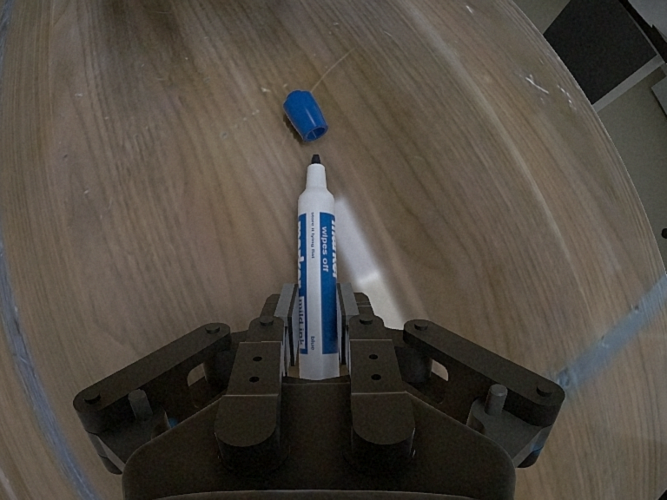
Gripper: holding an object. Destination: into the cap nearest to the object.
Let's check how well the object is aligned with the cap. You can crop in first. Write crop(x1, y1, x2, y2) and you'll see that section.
crop(270, 110, 380, 220)
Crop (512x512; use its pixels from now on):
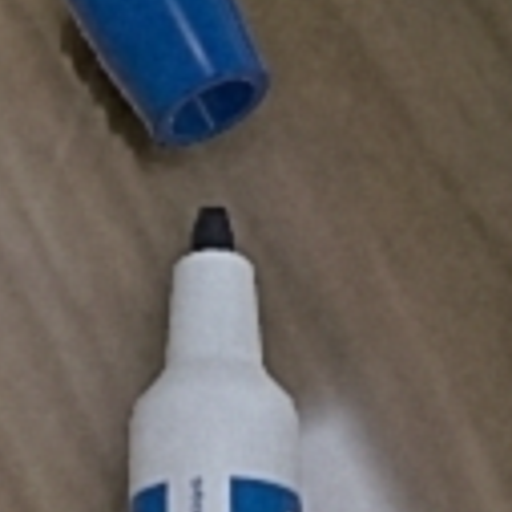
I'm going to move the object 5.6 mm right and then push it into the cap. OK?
Not yet. Tilt the object's rear end 24 degrees right and 11 degrees to the far side, pivoting on its leading end. Then make that move, and guide it straight in.
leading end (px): [208, 201]
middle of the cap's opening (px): [213, 109]
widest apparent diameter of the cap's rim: 92 px
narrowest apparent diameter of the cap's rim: 38 px
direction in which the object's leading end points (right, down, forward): [-0.02, -0.97, 0.22]
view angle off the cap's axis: 65 degrees
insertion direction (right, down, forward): [-0.46, -0.88, 0.11]
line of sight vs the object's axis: 61 degrees
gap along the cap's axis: 10.6 mm
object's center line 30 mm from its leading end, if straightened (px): [330, 429]
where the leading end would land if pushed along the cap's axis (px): [167, 128]
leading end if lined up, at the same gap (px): [254, 182]
